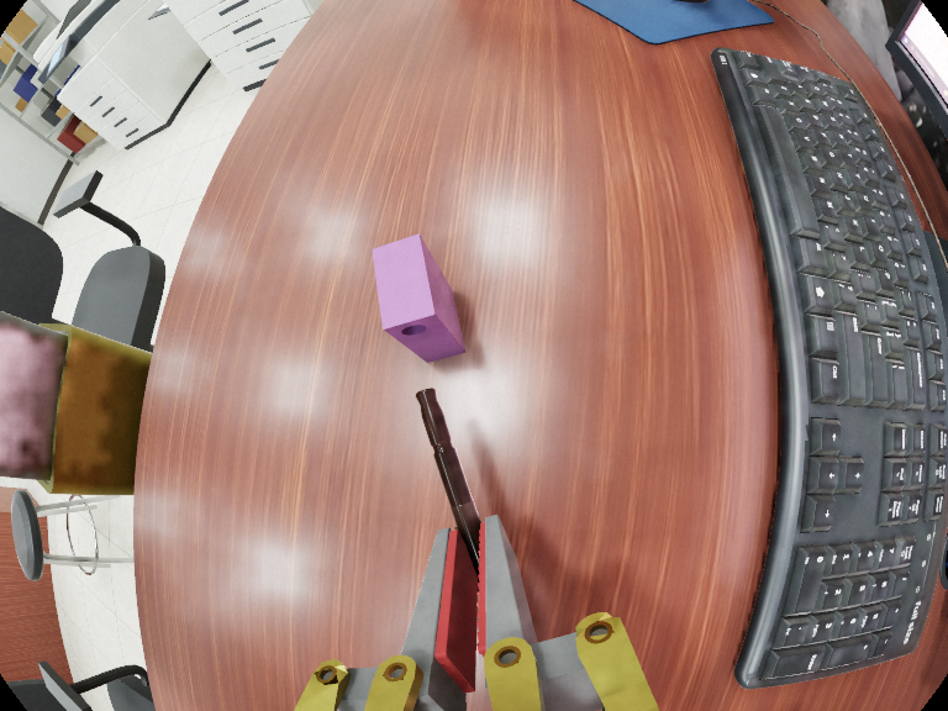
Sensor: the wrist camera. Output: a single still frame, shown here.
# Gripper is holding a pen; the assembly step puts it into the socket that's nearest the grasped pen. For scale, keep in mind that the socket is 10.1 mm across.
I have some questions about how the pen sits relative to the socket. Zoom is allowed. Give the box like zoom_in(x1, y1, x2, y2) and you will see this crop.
zoom_in(330, 300, 510, 480)
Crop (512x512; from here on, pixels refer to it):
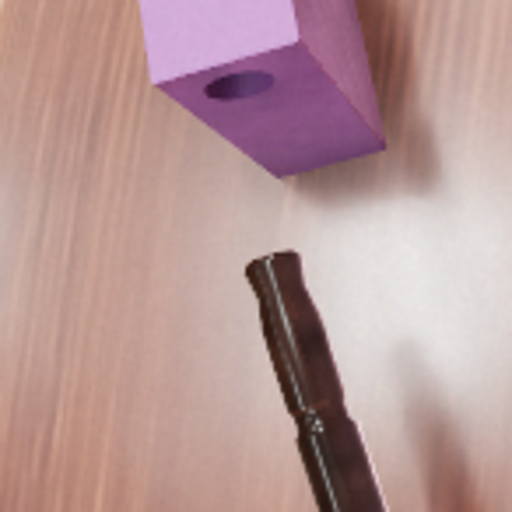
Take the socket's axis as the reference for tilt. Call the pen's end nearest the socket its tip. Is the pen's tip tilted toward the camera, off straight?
Yes.
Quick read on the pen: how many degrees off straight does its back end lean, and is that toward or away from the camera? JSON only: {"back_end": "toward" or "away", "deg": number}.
{"back_end": "away", "deg": 3.9}
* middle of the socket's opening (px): x=240, y=85
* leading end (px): x=271, y=257
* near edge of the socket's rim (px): x=237, y=72
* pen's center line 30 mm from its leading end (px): x=341, y=475
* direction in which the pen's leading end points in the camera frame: [-0.31, -0.93, 0.19]
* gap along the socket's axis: 24.7 mm
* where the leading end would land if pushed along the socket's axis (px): x=239, y=85
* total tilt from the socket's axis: 7.3°
